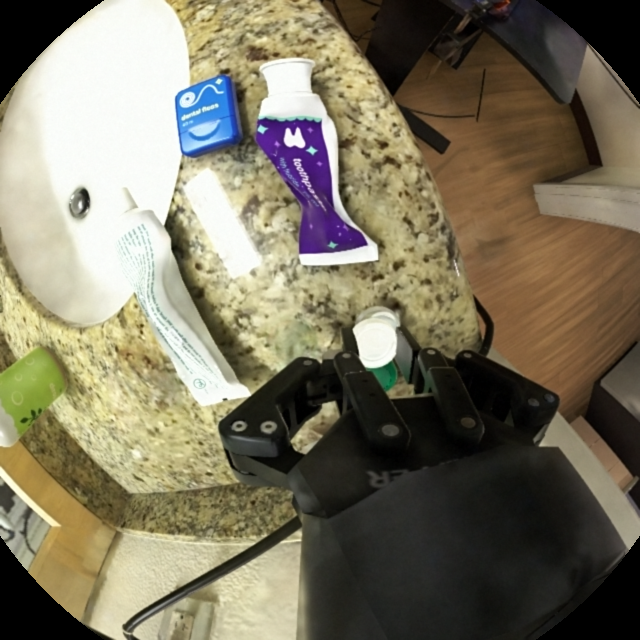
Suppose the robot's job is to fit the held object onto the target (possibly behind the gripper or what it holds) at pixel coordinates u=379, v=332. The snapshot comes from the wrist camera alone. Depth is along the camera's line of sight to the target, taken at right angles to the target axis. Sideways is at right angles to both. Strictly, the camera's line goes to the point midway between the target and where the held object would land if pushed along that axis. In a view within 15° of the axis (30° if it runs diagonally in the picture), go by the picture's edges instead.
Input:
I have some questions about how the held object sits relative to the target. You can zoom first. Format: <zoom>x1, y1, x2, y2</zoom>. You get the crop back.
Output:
<zoom>320, 280, 420, 380</zoom>
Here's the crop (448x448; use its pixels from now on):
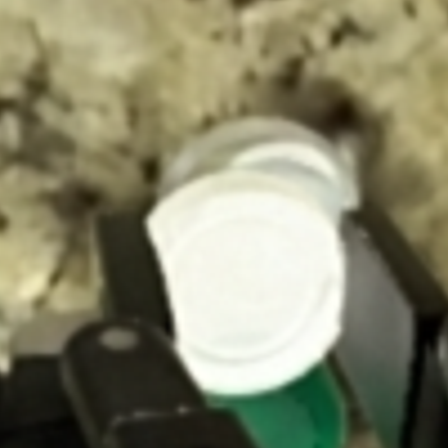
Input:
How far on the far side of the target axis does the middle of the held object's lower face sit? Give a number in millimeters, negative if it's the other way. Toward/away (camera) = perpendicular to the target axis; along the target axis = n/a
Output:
0.0
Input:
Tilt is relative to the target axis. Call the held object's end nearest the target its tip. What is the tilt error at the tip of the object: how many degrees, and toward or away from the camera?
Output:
5° away from the camera
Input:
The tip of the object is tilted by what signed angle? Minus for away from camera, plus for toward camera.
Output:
-5°
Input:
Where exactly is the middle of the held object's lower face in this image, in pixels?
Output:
[235, 275]
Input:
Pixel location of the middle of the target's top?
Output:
[267, 233]
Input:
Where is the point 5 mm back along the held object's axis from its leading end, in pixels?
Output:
[241, 289]
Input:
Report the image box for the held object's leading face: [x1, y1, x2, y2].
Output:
[128, 171, 341, 373]
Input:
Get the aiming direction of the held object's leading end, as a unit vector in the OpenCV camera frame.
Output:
[0.02, -0.31, 0.95]
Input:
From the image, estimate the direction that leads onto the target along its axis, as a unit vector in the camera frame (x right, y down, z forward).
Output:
[0.00, -0.38, 0.92]
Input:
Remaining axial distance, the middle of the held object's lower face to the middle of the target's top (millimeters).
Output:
7.8 mm
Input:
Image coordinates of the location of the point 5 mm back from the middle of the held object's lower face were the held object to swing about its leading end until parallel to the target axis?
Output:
[242, 291]
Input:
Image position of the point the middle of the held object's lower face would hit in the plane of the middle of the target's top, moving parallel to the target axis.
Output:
[226, 252]
